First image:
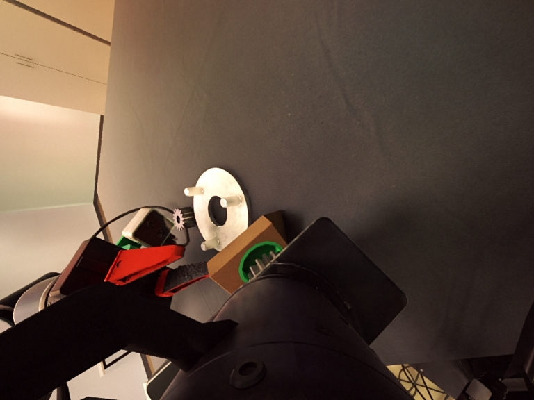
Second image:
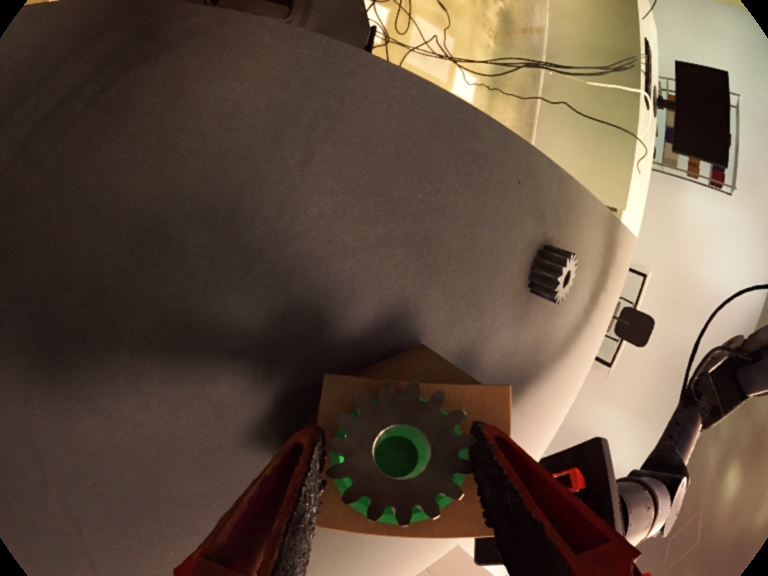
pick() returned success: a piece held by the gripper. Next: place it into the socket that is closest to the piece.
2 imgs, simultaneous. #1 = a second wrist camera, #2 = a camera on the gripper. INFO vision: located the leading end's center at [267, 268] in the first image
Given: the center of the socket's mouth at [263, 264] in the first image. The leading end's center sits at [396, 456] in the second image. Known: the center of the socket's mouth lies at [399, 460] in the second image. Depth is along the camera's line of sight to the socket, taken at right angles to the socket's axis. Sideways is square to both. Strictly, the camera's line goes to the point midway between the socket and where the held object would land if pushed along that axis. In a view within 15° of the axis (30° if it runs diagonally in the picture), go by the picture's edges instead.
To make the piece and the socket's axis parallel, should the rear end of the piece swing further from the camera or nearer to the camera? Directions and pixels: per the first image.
Nearer

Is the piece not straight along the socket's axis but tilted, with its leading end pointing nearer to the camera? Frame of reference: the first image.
Yes

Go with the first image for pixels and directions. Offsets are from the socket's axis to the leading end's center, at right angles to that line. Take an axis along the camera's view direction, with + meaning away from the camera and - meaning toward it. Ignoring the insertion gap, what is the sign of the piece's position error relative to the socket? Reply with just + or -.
+

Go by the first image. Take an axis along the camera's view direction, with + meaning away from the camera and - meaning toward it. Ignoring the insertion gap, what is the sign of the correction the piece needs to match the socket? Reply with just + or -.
-
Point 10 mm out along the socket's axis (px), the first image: [267, 270]
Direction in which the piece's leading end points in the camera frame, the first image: [-0.44, -0.38, 0.81]
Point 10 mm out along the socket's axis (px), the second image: [399, 462]
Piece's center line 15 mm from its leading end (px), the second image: [399, 454]
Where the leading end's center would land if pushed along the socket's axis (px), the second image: [396, 455]
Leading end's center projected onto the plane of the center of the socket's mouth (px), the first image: [265, 264]

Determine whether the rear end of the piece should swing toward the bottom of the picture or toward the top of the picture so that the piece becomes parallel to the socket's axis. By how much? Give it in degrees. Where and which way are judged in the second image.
8° down
